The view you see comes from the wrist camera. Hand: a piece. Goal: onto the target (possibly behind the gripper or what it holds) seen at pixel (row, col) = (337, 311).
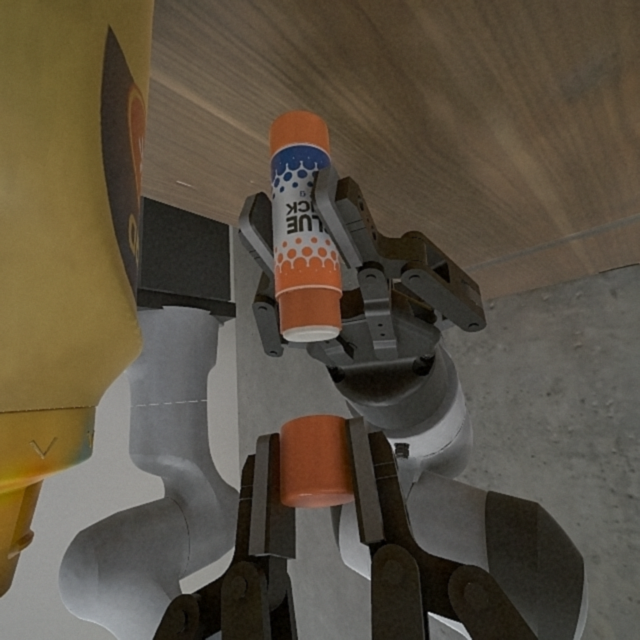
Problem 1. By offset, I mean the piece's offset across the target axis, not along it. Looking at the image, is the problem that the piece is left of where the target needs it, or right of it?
It's left of it.
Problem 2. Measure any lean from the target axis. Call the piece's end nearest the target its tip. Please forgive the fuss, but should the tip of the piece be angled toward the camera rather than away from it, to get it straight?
Yes
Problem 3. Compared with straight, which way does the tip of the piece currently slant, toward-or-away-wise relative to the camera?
Away from the camera
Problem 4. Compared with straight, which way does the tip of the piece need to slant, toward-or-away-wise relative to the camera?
Toward the camera
